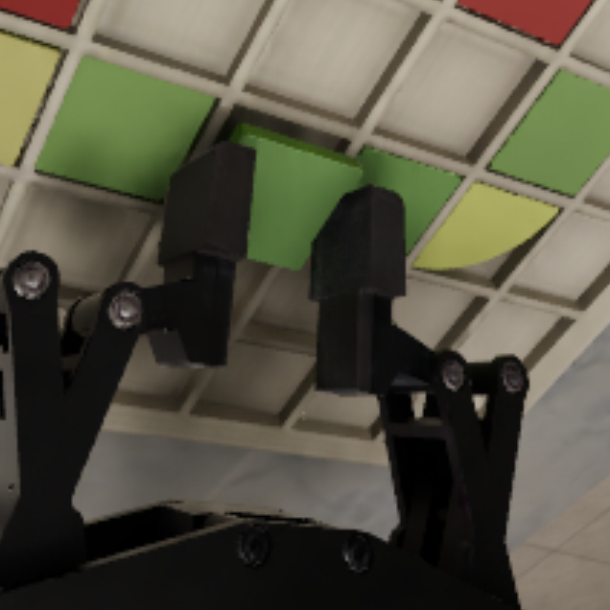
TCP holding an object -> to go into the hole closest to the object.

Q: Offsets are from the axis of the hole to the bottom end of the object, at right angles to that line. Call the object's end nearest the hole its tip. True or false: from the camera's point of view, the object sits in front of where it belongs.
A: True
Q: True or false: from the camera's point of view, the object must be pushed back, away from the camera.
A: True
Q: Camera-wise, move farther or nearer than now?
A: Farther
